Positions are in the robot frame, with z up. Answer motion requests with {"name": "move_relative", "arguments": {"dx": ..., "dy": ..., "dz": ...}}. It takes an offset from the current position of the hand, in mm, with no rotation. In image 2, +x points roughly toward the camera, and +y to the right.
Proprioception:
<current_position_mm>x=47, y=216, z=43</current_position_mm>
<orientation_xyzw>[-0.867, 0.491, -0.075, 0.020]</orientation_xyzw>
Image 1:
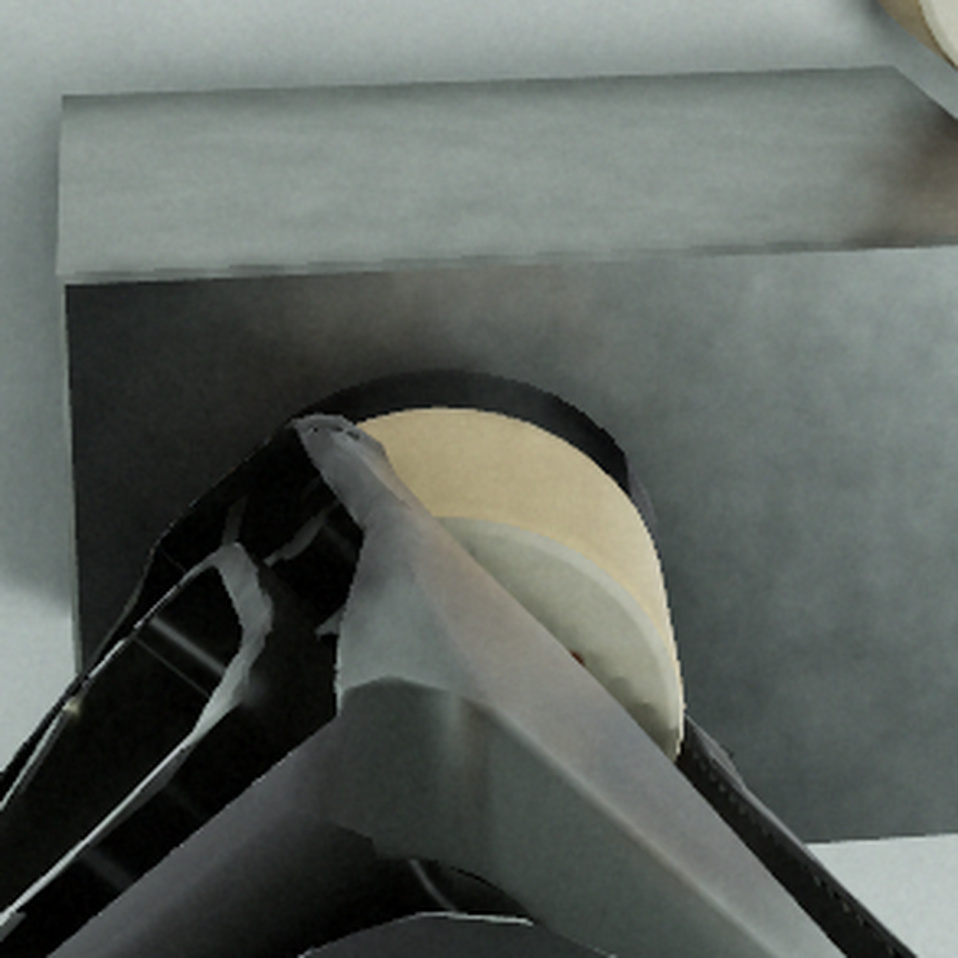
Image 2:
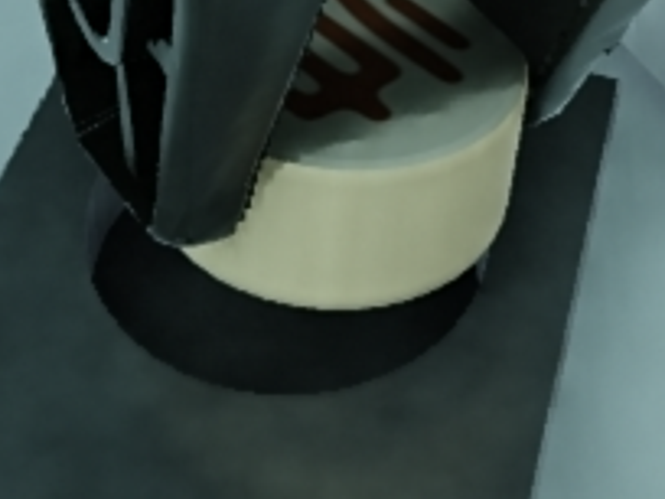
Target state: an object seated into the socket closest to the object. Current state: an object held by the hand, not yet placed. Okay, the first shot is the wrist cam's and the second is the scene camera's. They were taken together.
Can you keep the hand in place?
{"name": "move_relative", "arguments": {"dx": 0, "dy": 0, "dz": 0}}

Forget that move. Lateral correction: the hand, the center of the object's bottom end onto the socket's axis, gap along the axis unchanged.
{"name": "move_relative", "arguments": {"dx": -1, "dy": -3, "dz": 0}}
